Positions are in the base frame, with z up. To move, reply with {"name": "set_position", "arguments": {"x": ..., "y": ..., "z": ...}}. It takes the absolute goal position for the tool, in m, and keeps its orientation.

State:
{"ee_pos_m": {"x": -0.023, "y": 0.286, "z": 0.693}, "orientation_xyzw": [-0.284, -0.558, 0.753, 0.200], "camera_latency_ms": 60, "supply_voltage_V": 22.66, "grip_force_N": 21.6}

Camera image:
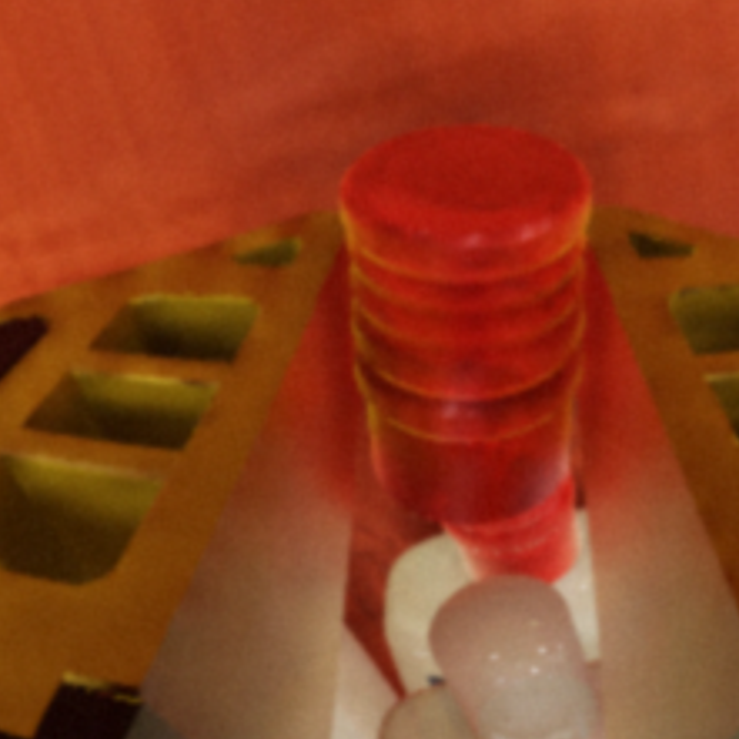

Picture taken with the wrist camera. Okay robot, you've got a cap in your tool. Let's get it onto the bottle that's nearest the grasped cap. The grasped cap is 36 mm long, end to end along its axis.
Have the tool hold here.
{"name": "set_position", "arguments": {"x": -0.023, "y": 0.286, "z": 0.693}}
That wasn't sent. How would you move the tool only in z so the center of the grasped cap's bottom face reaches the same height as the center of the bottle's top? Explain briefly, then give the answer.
Now at {"x": -0.023, "y": 0.286, "z": 0.693}
Move by {"x": 0.000, "y": 0.000, "z": -0.032}
x: -0.023 + 0.000 = -0.023
y: 0.286 + 0.000 = 0.286
z: 0.693 - 0.032 = 0.661
Answer: {"name": "set_position", "arguments": {"x": -0.023, "y": 0.286, "z": 0.661}}
